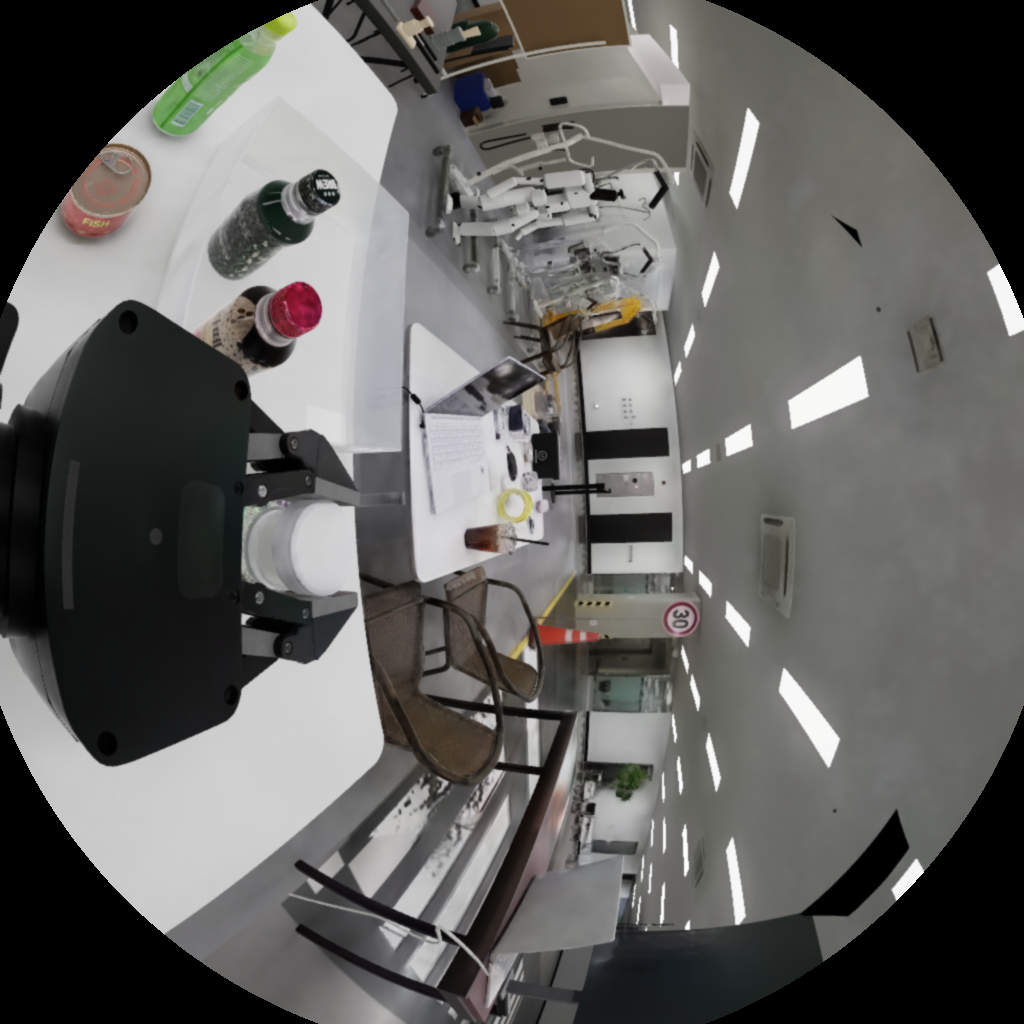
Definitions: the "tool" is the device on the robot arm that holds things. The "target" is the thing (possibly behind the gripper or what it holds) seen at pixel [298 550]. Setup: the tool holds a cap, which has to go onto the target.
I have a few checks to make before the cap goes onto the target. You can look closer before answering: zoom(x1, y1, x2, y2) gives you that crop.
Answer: zoom(190, 440, 370, 620)
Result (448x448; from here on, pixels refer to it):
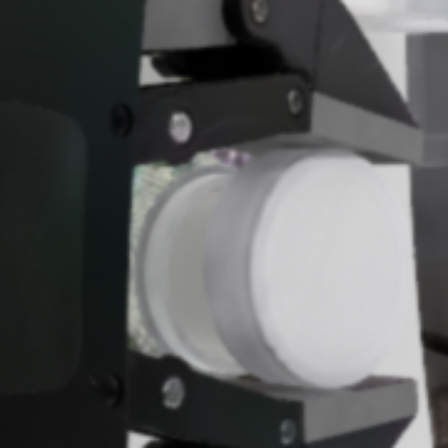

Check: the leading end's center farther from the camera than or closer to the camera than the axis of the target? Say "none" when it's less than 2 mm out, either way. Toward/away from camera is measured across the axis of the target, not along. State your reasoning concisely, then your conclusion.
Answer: Leading end at (291, 267), target at (270, 275)
Gap along the axis ≈ 18.2 mm
Pushed straight on, it lands at (227, 264)
Its miss has a component of 43.5 px closer to the camera
Scale that way ≈ 4.03 px/mm
Offset = 43.5 / 4.03 = 10.8 mm
=> closer

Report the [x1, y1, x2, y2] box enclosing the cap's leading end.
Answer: [201, 149, 368, 385]

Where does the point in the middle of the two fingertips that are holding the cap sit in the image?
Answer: (356, 270)

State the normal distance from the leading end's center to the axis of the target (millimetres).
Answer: 10.9
